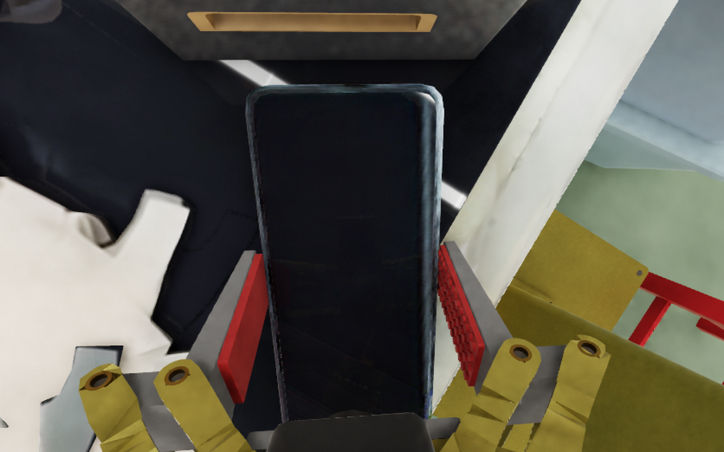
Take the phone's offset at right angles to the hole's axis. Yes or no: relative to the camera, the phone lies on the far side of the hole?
Yes
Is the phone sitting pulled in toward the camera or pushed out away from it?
Pushed out away from the camera, 1.9 mm.
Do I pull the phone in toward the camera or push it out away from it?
Pull it in toward the camera, 1.9 mm.
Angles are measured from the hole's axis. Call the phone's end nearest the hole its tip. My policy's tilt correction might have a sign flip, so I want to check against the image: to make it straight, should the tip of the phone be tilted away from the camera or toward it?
The tip should be tilted away from the camera.
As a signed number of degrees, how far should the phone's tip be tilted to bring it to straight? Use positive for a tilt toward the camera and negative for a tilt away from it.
-5.1°
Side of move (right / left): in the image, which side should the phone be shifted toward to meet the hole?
Left
